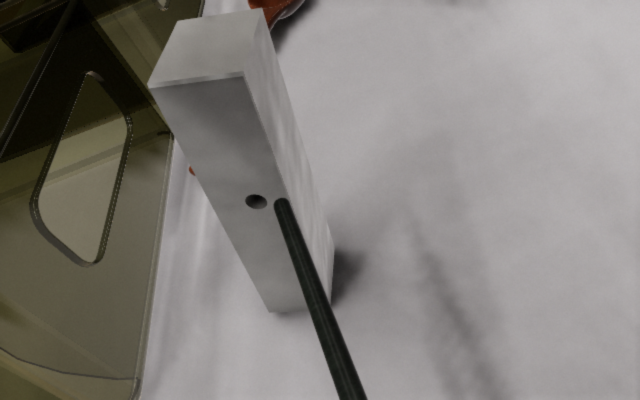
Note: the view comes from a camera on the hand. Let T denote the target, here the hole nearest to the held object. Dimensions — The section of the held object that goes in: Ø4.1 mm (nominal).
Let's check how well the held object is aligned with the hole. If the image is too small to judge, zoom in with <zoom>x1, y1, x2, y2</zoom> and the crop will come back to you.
<zoom>150, 130, 330, 310</zoom>
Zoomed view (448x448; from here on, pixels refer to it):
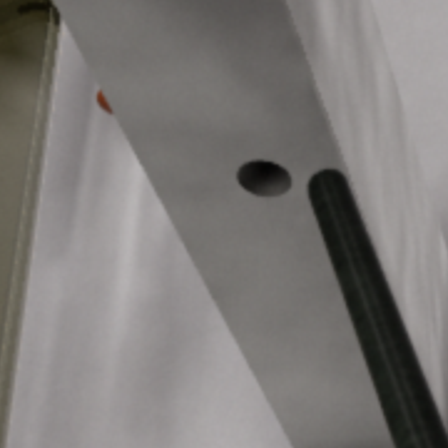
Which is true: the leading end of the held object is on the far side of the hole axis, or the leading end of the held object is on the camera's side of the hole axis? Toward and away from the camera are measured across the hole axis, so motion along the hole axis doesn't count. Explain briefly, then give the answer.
Leading end at (324, 178), hole at (264, 179)
Gap along the axis ≈ 4.1 mm
Pushed straight in, it lands at (330, 145)
Its miss has a component of 45.1 px towards the camera
Scale that way ≈ 6.89 px/mm
Offset = 45.1 / 6.89 = 6.5 mm
Answer: Camera's side
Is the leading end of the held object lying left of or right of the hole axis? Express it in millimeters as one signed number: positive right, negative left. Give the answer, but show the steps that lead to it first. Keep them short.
Leading end at (324, 178), hole at (264, 179)
Gap along the axis ≈ 4.1 mm
Pushed straight in, it lands at (330, 145)
Its miss has a component of 58.6 px right
Scale that way ≈ 10.55 px/mm
Offset = 58.6 / 10.55 = 5.6 mm
Answer: 5.6
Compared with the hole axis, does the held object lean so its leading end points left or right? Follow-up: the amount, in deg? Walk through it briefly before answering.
Leading end at (324, 178)
20 mm back along its center line: (386, 344)
If it were straight, that would be at (293, 362)
The difference has a component of 86.6 px right
At about 12.3 px/mm, that's 86.6 / 12.3 = 7.0 mm
Its back end leans asin(7.0 / 20) = 20° that way, so its leading end points left
Answer: 20° left
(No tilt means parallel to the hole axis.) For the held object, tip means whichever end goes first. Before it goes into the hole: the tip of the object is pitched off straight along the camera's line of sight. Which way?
Away from the lens
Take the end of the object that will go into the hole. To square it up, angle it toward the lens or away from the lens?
Toward the lens
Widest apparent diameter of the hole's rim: 56 px
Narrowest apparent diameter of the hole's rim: 35 px
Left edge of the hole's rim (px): (236, 173)
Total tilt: 22°
